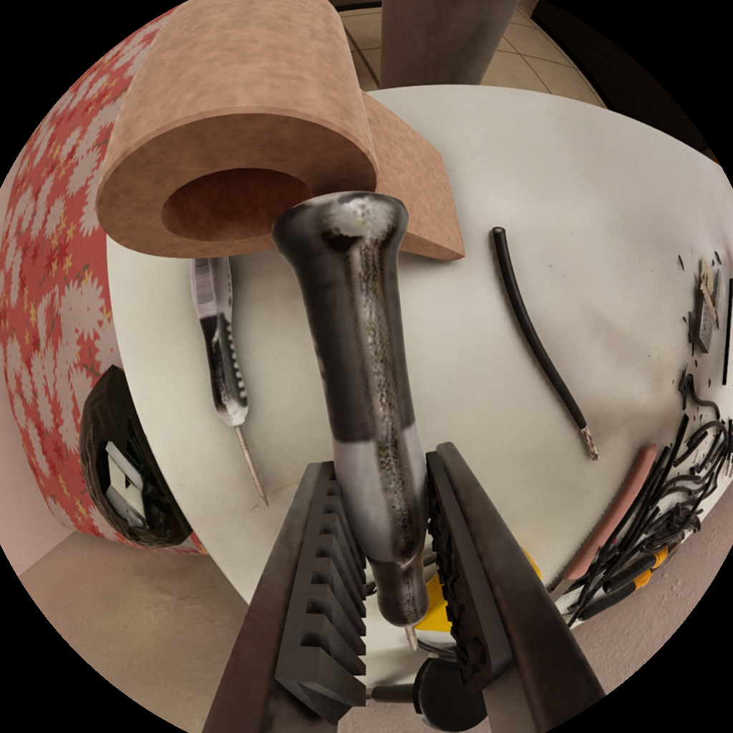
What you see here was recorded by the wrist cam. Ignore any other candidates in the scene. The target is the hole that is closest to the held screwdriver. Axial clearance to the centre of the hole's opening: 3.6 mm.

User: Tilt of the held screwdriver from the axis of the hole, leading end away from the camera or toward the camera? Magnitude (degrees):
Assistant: Toward, 6 degrees

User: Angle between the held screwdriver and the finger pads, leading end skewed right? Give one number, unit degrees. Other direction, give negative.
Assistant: +1

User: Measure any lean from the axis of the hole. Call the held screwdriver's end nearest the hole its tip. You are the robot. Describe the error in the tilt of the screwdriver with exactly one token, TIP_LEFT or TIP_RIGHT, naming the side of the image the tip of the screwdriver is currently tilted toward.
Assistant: TIP_LEFT

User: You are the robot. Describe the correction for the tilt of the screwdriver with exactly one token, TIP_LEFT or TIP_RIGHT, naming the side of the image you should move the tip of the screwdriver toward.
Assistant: TIP_RIGHT
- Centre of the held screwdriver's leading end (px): [337, 211]
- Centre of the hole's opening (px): [237, 212]
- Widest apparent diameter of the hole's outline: 153 px
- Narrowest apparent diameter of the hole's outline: 70 px
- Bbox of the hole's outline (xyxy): [160, 167, 313, 241]
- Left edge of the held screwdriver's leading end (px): [270, 221]
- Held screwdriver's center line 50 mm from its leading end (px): [387, 503]
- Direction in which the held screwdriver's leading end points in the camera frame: [-0.16, -0.96, -0.24]
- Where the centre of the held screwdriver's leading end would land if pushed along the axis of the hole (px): [334, 190]
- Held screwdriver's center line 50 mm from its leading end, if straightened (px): [384, 523]
